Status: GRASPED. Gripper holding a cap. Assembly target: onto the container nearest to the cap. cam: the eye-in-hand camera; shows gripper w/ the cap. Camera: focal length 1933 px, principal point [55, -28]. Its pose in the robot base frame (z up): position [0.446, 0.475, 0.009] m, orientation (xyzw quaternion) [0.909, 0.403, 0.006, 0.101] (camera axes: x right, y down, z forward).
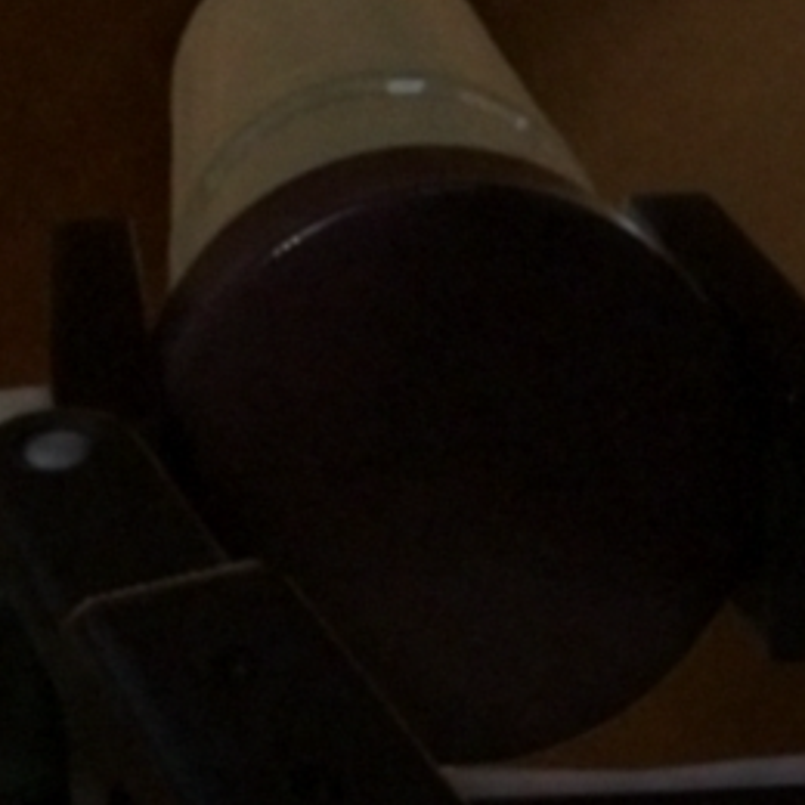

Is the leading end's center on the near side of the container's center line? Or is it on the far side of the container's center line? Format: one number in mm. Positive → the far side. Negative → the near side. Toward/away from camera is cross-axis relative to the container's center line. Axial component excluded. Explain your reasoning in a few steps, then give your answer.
Leading end at [420, 422], container at [405, 333]
Gap along the axis ≈ 22.3 mm
Pushed straight on, it lands at [391, 316]
Its miss has a component of 19.8 px to the near side
Scale that way ≈ 10.77 px/mm
Offset = 19.8 / 10.77 = 1.8 mm
Final answer: -1.8
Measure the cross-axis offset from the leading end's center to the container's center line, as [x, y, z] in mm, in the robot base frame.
[2.0, -0.2, 0.0]
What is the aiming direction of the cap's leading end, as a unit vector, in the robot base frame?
[-0.03, -0.09, -1.00]
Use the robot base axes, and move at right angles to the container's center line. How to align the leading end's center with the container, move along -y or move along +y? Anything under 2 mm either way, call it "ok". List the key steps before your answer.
Move right ≈ 0.7 mm, along [0.44, 0.90, 0.00]
Move to the far side ≈ 1.8 mm, along [0.90, -0.44, 0.00]
y: 0.7 × 0.9 + 1.8 × -0.44 = -0.2 mm
Final answer: ok
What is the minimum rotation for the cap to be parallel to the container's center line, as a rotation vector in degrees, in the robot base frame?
[5, -2, 0]
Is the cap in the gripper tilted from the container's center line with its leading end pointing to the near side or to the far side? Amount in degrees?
far side, 1 degree
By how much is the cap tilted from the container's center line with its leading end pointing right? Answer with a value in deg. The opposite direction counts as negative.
-5
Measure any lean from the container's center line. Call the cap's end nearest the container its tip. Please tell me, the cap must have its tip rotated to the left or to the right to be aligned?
To the right.
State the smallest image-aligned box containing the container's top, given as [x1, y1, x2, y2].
[185, 121, 628, 536]
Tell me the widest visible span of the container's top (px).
443 px
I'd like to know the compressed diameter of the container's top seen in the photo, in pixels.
407 px
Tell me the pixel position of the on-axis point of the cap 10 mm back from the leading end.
[448, 475]
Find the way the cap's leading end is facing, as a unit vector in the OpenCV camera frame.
[-0.02, -0.15, 0.99]
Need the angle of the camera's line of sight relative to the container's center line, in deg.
22 degrees
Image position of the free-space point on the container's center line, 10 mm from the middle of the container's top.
[417, 378]
